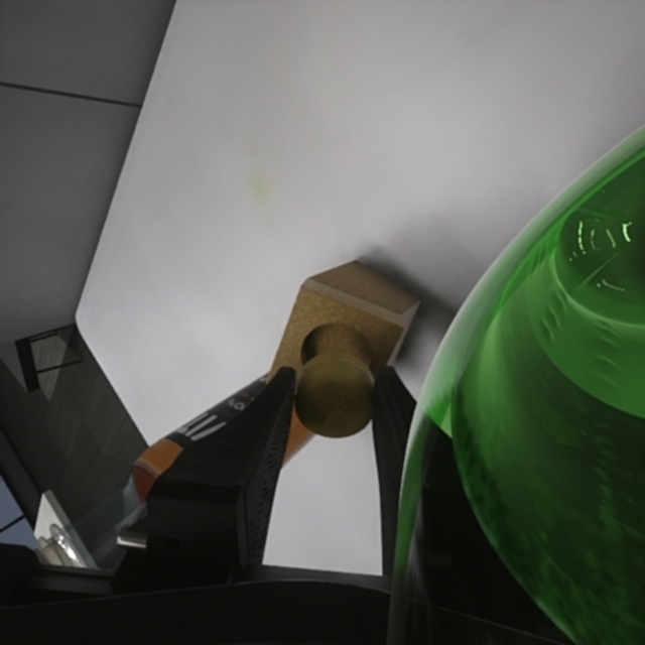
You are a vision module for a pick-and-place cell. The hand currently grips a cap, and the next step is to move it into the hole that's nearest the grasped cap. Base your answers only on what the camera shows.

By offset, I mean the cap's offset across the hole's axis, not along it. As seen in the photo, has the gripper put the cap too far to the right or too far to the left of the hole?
It has put it too far to the right.

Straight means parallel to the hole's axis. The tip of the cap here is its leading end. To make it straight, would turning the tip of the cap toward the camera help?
No

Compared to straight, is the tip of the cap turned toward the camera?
Yes

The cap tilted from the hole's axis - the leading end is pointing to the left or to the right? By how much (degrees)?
4° left
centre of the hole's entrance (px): [335, 356]
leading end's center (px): [335, 383]
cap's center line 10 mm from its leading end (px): [334, 399]
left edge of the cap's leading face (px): [298, 378]
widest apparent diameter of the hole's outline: 71 px
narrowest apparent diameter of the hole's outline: 64 px
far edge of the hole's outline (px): [330, 386]
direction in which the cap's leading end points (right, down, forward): [0.07, -0.47, 0.88]
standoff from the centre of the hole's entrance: 27.8 mm
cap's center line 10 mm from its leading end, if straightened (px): [333, 396]
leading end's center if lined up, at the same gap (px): [330, 383]
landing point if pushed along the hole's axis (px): [340, 356]
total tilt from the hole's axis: 10°
